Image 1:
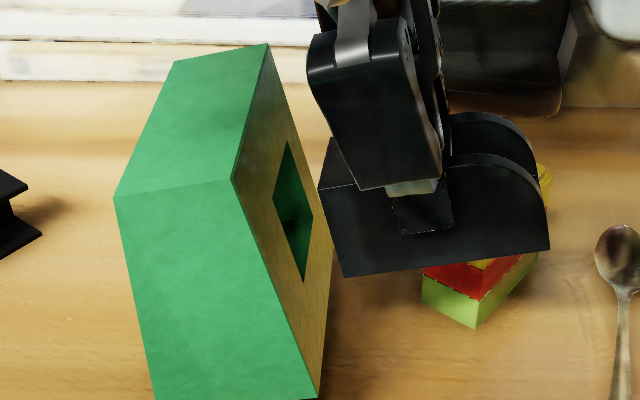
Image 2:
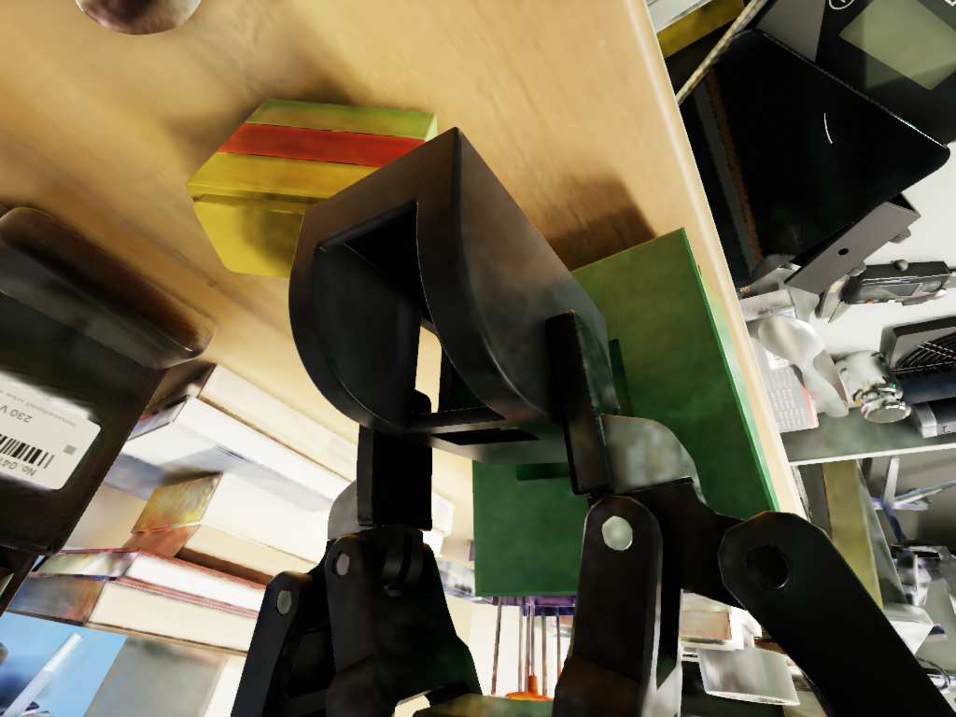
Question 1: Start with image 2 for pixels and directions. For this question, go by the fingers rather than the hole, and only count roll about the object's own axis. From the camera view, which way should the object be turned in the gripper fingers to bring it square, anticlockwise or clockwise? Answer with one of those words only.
anticlockwise
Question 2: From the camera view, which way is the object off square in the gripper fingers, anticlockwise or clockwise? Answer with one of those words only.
clockwise
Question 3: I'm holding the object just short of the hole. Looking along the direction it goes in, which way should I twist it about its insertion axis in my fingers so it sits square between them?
Counterclockwise
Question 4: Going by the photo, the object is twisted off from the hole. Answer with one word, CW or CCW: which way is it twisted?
CW
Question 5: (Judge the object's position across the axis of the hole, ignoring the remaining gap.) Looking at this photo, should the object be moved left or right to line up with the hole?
It should be moved left.
